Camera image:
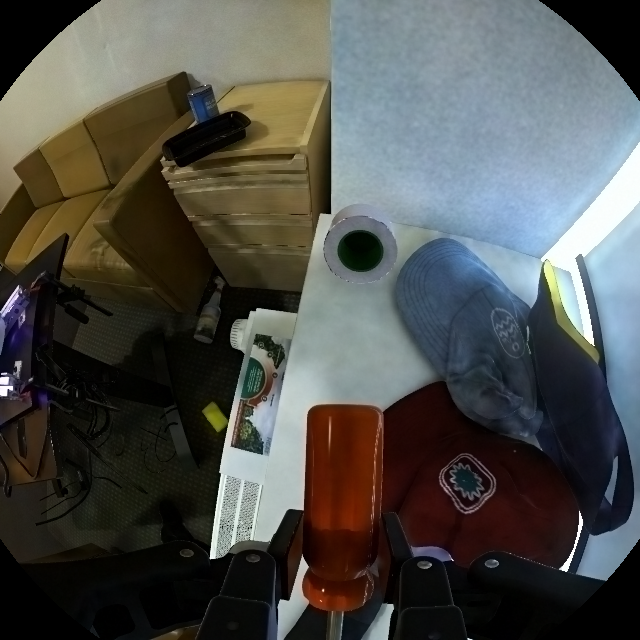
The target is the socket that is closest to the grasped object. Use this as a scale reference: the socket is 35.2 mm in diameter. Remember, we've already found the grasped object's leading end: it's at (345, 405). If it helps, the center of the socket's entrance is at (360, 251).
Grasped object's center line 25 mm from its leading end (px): (343, 468)
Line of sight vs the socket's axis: 23°
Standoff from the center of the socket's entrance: 151.7 mm
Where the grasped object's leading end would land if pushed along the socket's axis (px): (358, 250)
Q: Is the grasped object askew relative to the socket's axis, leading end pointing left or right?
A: Left
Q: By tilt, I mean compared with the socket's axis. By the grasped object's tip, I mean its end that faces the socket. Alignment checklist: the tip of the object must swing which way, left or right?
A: right
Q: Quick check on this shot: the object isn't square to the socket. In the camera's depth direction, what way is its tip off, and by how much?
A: Toward the camera, 31°
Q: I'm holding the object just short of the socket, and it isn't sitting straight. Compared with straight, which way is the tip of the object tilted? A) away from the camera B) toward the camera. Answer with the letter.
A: B
